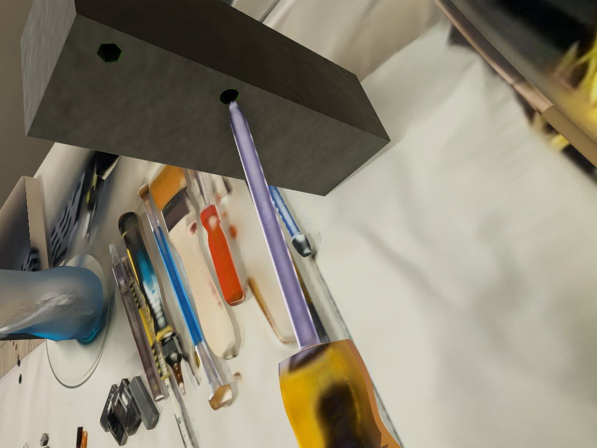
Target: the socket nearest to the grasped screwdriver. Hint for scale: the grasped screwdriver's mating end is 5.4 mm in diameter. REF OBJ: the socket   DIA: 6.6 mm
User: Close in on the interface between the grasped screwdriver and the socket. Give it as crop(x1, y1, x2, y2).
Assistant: crop(160, 70, 280, 190)
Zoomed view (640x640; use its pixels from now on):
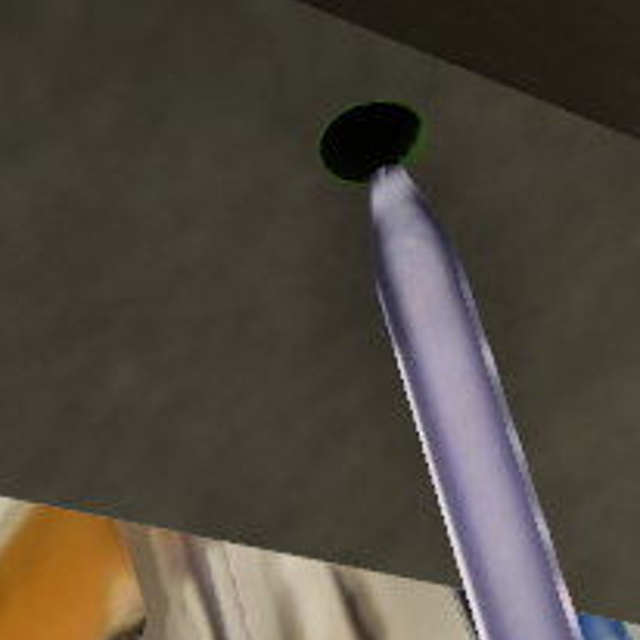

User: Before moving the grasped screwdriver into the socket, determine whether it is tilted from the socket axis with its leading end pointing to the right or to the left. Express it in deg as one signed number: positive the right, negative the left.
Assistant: 1

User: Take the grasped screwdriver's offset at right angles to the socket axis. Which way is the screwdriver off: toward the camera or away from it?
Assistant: Toward the camera, 2 mm.

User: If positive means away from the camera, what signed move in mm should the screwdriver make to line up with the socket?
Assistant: +2 mm

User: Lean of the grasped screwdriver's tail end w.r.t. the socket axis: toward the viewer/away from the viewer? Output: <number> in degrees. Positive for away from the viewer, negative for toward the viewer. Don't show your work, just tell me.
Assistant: 2
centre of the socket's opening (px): (373, 143)
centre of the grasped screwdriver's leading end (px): (389, 177)
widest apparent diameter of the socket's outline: 107 px
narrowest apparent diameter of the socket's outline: 78 px
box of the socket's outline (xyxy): [320, 102, 425, 182]
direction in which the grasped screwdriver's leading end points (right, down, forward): [-0.30, -0.87, 0.38]
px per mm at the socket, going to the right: 16.1

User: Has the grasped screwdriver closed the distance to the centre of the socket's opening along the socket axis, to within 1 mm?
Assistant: no
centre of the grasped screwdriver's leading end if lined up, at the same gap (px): (392, 201)
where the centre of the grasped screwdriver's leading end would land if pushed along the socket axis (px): (369, 118)
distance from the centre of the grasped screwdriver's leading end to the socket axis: 2 mm
